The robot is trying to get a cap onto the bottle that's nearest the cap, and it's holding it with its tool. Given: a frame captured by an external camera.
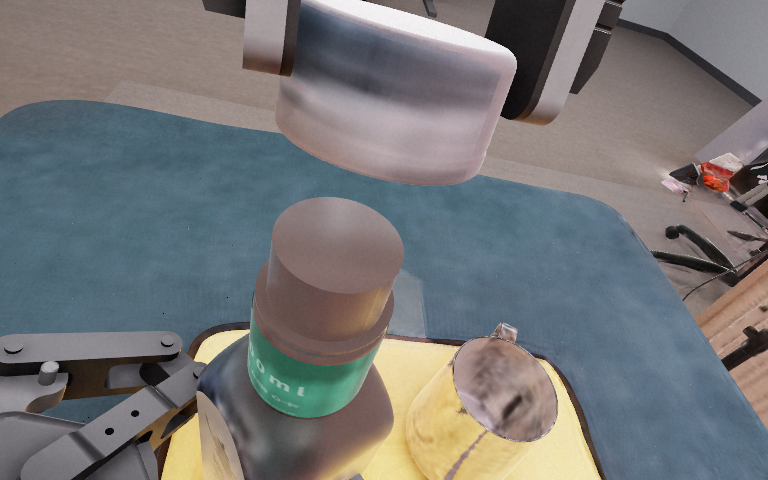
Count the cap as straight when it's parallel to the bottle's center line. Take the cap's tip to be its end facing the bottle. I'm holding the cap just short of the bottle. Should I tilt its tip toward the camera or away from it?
Away from the camera.
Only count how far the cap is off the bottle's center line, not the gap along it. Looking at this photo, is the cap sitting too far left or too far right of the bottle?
It's sitting too far right.
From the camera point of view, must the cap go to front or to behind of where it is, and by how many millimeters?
To behind, 1.3 mm
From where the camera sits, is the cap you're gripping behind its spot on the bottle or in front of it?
In front
